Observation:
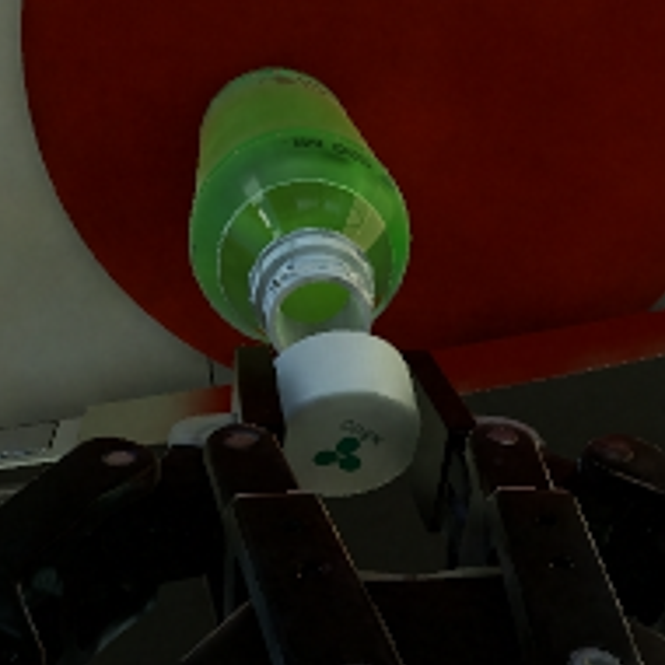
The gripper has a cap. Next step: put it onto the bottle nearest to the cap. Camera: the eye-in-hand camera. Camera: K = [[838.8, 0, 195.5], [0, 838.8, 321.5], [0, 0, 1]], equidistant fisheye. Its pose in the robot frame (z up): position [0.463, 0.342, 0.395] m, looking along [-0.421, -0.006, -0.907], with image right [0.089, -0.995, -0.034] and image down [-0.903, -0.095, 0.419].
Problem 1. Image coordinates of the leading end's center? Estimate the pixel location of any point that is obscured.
[335, 385]
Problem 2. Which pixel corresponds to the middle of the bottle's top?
[319, 323]
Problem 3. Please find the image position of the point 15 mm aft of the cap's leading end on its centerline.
[344, 439]
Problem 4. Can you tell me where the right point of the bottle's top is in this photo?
[371, 310]
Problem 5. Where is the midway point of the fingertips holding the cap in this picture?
[330, 392]
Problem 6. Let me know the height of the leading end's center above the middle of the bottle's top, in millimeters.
30 mm
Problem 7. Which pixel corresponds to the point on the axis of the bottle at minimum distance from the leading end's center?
[334, 385]
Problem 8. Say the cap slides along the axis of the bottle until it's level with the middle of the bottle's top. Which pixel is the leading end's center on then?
[320, 322]
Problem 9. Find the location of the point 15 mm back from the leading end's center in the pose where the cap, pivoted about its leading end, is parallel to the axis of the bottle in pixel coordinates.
[344, 424]
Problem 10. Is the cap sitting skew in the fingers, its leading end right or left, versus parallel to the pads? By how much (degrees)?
Right, 0.1°
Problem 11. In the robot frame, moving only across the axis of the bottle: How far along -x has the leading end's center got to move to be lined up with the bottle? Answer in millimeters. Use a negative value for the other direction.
0
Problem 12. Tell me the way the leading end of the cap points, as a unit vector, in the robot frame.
[0.24, 0.04, -0.97]
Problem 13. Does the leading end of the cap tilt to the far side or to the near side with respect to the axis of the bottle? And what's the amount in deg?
Near side, 13.6°
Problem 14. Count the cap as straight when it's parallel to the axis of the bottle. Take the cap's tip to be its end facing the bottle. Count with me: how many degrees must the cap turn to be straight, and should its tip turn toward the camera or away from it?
13.6 degrees, away from the camera.
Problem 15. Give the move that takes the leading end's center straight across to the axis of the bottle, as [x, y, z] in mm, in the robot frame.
[-0.1, 0.3, 0.0]
